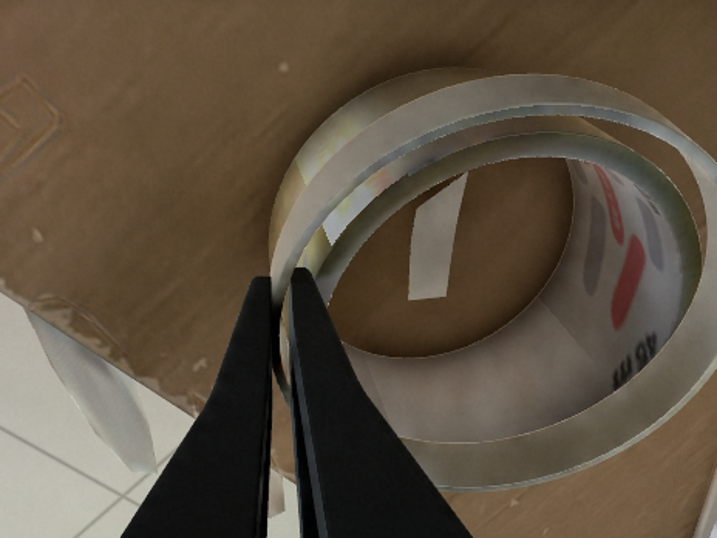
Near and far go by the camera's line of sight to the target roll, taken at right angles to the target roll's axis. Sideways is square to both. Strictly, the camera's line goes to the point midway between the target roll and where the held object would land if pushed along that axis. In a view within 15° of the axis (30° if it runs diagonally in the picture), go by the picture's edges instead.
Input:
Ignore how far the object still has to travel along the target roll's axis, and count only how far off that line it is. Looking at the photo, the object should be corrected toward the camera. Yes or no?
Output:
No

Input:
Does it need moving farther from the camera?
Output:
Yes.

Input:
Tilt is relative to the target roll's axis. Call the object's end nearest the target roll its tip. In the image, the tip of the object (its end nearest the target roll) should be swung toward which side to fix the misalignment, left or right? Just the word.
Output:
left

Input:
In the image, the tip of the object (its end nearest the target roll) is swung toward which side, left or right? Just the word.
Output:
right

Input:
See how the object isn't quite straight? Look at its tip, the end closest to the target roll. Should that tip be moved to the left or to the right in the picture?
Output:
Left
